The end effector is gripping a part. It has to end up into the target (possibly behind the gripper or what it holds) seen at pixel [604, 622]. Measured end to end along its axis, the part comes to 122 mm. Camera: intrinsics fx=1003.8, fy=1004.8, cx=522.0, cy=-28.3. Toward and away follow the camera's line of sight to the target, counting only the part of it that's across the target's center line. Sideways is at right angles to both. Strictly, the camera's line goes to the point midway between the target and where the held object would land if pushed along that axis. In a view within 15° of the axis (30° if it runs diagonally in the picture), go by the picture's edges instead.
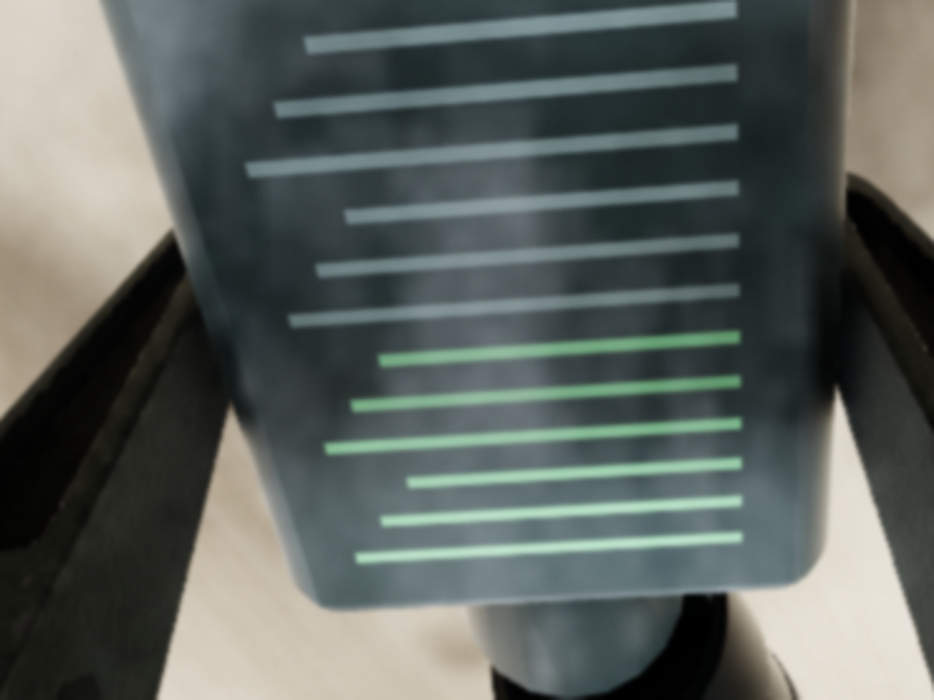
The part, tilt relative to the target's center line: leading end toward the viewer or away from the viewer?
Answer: Away
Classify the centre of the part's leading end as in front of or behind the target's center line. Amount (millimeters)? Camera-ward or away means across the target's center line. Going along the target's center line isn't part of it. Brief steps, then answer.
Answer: Leading end at (571, 575), target at (604, 622)
Gap along the axis ≈ 8.6 mm
Pushed straight in, it lands at (598, 612)
Its miss has a component of 11.1 px away from the viewer
Scale that way ≈ 6.25 px/mm
Offset = 11.1 / 6.25 = 1.8 mm
Final answer: Behind, 1.8 mm
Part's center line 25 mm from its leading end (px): (554, 451)
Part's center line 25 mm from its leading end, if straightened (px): (484, 457)
